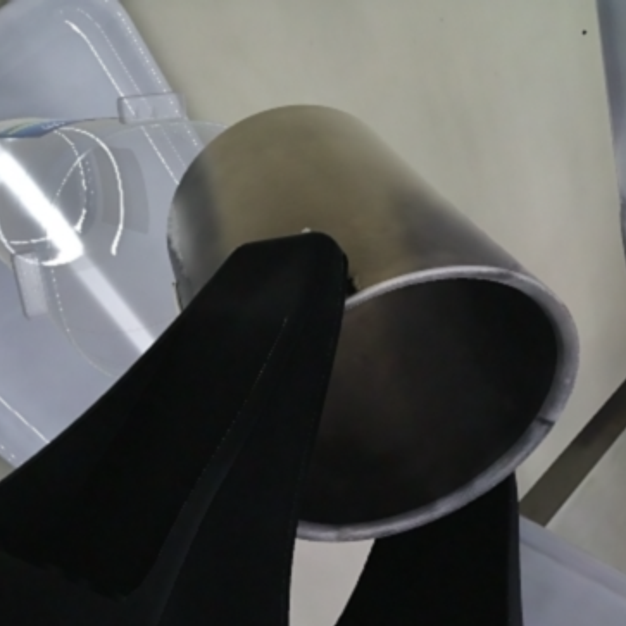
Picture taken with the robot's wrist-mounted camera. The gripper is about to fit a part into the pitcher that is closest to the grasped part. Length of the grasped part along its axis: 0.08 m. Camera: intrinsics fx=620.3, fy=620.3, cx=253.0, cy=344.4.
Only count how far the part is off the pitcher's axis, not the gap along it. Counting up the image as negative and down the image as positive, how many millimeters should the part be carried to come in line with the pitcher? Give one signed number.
+18 mm
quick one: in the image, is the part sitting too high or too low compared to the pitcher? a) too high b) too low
a
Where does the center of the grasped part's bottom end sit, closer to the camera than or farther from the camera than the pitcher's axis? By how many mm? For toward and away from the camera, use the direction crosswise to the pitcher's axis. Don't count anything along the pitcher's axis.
farther, 19 mm
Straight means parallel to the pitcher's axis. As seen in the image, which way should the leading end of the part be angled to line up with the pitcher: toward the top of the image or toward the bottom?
bottom
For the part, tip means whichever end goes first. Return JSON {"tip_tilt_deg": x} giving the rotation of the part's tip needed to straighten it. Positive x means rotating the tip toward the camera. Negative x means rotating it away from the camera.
{"tip_tilt_deg": 11}
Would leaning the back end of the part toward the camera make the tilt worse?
Yes
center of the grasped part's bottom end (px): (288, 228)
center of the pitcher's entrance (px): (185, 259)
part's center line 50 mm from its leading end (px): (349, 332)
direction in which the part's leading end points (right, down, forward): [-0.23, -0.61, 0.76]
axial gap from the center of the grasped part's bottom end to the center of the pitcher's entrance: 16 mm
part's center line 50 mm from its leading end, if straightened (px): (420, 267)
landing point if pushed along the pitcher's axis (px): (258, 219)
